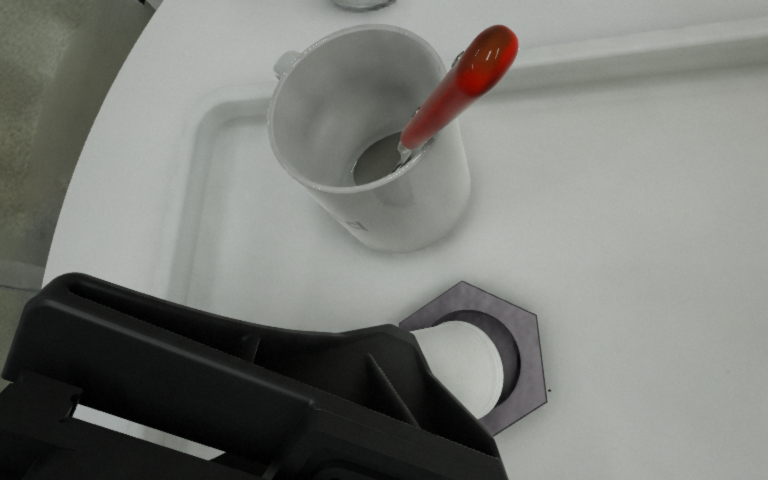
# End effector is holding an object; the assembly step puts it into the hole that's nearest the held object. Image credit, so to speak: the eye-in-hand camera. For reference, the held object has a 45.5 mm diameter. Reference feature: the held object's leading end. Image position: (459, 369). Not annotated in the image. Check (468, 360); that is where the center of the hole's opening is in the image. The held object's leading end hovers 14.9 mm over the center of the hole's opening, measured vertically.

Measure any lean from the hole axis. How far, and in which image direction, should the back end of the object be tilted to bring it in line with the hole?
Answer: 25° to the right
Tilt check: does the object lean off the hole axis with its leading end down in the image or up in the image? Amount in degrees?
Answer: Up, 6 deg
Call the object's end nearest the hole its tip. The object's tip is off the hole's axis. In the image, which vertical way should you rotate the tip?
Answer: Down
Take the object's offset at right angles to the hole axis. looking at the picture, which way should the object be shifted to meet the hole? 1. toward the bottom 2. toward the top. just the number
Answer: 2
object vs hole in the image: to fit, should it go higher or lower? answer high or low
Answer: high
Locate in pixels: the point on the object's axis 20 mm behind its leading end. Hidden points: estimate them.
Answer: (435, 374)
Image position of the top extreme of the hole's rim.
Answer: (465, 309)
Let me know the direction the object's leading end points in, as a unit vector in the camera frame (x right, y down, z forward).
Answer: [0.65, 0.10, 0.75]
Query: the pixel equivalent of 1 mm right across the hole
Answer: 2.0
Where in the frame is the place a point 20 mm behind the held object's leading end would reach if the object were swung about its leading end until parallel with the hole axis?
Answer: (453, 370)
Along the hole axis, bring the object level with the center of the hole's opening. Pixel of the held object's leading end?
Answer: (462, 369)
